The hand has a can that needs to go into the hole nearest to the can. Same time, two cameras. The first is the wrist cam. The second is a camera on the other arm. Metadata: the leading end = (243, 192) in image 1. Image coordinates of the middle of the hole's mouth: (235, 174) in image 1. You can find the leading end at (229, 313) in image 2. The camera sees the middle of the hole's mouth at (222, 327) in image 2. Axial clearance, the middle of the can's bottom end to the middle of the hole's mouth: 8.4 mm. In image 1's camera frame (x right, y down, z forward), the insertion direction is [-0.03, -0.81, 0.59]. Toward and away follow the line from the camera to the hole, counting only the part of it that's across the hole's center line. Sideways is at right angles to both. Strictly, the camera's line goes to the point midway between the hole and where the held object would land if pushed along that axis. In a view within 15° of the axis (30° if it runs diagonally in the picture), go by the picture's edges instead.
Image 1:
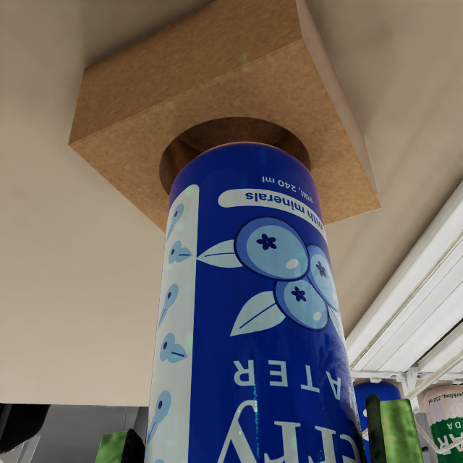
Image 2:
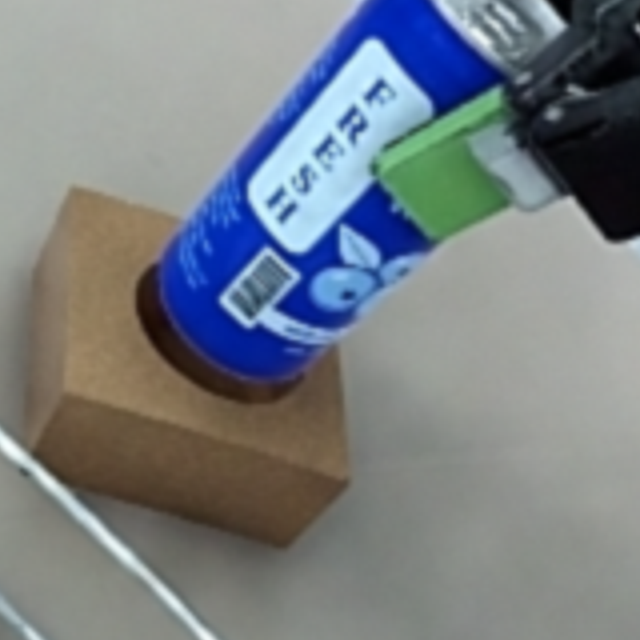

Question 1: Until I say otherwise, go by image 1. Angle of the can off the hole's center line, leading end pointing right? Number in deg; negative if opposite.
1
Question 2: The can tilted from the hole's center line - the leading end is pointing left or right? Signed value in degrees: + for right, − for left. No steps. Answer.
1
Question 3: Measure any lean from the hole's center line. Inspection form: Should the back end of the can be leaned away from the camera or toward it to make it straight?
The back end should be leaned 6° away from the camera.
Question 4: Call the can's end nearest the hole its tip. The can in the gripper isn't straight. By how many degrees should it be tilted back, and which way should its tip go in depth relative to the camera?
6°, tip toward the camera
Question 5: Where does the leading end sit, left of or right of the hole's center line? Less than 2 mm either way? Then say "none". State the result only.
right
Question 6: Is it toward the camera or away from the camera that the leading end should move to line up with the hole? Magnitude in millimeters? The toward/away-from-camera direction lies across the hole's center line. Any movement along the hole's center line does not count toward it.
toward, 0.4 mm
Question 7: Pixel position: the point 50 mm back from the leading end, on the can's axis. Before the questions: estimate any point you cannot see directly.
(247, 309)
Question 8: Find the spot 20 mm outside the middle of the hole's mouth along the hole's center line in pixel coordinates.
(237, 217)
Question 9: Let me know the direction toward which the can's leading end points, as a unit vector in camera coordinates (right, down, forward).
[-0.01, -0.74, 0.67]
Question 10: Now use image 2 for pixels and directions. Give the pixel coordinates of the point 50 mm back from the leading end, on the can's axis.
(323, 213)
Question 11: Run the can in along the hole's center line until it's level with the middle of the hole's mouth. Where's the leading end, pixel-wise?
(217, 331)
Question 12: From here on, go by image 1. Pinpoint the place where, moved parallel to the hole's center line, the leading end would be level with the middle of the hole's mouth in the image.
(242, 174)
